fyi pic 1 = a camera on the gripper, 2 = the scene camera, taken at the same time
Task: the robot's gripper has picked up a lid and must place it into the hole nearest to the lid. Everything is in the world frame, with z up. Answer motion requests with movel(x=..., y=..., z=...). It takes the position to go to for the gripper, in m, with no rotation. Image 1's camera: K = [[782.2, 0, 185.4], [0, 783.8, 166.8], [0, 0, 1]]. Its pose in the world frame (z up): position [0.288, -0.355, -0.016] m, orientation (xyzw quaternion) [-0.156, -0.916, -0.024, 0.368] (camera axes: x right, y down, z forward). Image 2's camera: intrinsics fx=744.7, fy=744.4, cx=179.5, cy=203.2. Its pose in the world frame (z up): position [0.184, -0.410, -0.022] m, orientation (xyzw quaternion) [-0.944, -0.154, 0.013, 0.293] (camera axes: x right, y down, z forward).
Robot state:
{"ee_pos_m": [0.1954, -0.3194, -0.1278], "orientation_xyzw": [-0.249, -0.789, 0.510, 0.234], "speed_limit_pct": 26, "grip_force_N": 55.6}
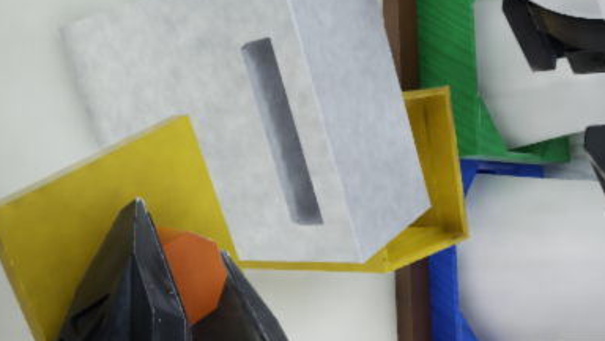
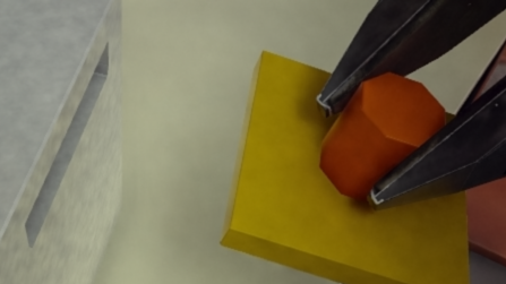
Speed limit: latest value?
26%
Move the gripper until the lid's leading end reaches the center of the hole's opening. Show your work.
Now at [0.1954, -0.3194, -0.1278]
Move by [-0.0320, -0.0087, -0.0029]
x: 0.1954 - 0.0320 = 0.1634
y: -0.3194 - 0.0087 = -0.3281
z: -0.1278 - 0.0029 = -0.1307
So: movel(x=0.1634, y=-0.3281, z=-0.1307)
